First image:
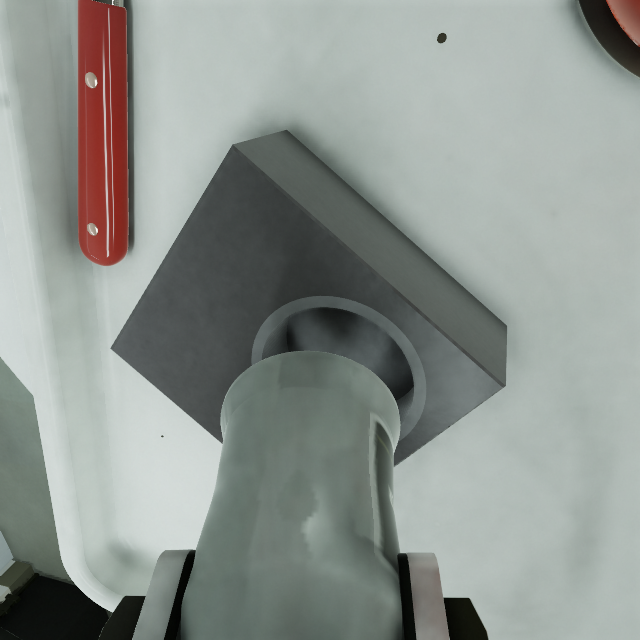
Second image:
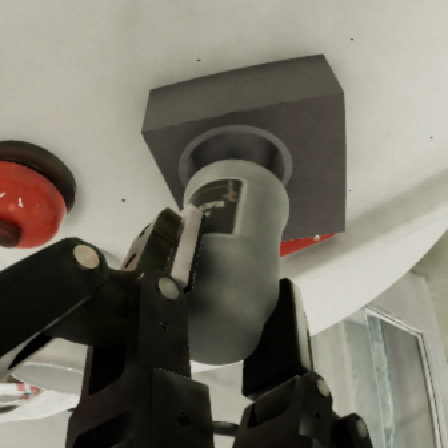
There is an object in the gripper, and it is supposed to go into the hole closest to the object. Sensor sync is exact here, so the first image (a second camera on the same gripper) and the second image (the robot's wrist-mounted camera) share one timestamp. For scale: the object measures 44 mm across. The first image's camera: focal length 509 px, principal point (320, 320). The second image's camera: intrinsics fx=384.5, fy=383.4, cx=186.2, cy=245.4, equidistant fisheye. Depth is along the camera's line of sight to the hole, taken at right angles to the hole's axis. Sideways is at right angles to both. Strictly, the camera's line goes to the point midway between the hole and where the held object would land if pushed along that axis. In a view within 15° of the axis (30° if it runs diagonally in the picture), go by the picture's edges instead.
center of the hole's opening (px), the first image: (334, 380)
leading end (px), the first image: (310, 420)
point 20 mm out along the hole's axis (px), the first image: (310, 421)
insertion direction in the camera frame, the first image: [0.32, -0.42, 0.85]
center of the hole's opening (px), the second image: (235, 171)
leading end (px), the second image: (236, 205)
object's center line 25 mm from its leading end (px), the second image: (229, 242)
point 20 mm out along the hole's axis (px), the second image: (237, 203)
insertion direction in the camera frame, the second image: [0.04, -0.81, 0.59]
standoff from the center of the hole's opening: 21 mm
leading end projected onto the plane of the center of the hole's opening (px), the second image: (234, 171)
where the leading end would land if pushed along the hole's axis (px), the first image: (335, 378)
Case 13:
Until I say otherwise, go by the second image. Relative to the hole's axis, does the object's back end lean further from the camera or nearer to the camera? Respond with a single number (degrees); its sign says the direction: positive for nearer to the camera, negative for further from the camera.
+15
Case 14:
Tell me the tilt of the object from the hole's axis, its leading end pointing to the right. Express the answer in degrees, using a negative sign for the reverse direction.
+8
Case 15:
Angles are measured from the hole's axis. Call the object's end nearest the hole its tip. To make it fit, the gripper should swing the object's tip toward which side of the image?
Left
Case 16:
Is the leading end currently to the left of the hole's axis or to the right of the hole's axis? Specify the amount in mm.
1 mm left
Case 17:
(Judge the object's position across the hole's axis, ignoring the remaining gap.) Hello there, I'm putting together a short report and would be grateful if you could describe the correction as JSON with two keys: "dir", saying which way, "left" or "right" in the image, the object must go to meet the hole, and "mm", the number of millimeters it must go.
{"dir": "right", "mm": 1}
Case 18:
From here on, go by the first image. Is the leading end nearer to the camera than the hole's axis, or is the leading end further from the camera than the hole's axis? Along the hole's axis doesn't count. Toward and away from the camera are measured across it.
nearer
